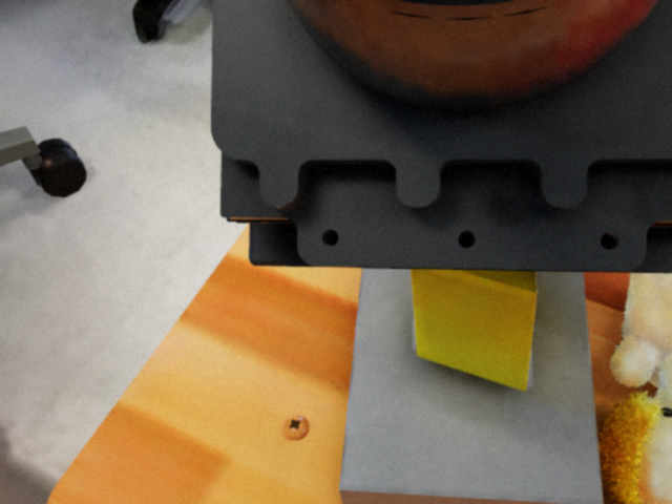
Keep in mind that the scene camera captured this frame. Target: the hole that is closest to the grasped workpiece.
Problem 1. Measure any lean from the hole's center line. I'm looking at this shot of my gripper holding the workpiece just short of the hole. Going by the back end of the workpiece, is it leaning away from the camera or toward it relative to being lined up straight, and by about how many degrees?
Away from the camera, 2.9°
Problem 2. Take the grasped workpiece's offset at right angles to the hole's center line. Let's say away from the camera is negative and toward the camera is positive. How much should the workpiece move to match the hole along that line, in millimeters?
-5.3 mm
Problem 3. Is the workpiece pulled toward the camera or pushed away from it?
pulled
